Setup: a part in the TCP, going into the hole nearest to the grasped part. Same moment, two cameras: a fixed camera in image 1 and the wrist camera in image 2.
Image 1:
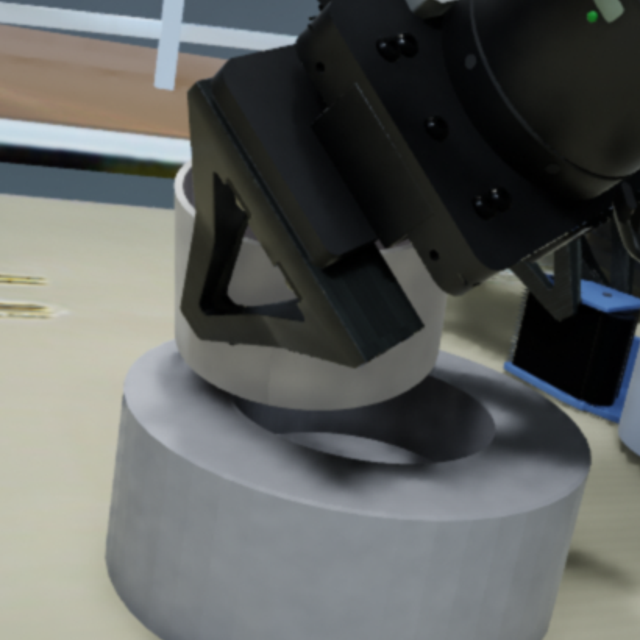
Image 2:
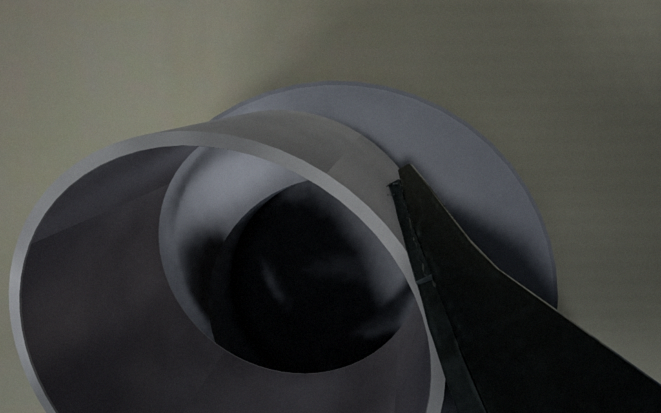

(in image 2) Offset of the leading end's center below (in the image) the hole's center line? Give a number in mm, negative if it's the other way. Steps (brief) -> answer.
Leading end at (284, 256), hole at (335, 305)
Gap along the axis ≈ 15.1 mm
Pushed straight in, it lands at (290, 246)
Its miss has a component of 58.4 px toward the top of the picture
Scale that way ≈ 3.11 px/mm
Offset = 58.4 / 3.11 = 18.8 mm
Answer: -18.8
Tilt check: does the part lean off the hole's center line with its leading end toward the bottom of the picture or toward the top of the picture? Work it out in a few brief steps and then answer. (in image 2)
Leading end at (284, 256)
30 mm back along its center line: (246, 309)
If it were straight, that would be at (266, 284)
The difference has a component of 26.6 px toward the bottom of the picture
At about 4.59 px/mm, that's 26.6 / 4.59 = 5.8 mm
Its tail end leans asin(5.8 / 30) = 11° that way, so its leading end points toward the top of the picture
Answer: Up
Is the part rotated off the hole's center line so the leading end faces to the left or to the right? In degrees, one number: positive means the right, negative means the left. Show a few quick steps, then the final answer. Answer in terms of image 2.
Leading end at (284, 256)
30 mm back along its center line: (246, 309)
If it were straight, that would be at (266, 284)
The difference has a component of 21.2 px to the left
At about 4.67 px/mm, that's 21.2 / 4.67 = 4.5 mm
Its tail end leans asin(4.5 / 30) = 9° that way, so its leading end points to the right
Answer: 9
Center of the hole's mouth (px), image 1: (364, 403)
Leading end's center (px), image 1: (309, 332)
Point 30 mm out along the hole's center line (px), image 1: (381, 309)
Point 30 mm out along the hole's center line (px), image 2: (334, 342)
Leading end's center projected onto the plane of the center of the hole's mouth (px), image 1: (301, 378)
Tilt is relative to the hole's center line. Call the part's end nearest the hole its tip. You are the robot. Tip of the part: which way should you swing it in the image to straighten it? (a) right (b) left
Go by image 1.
b
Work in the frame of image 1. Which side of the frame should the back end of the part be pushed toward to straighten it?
Right
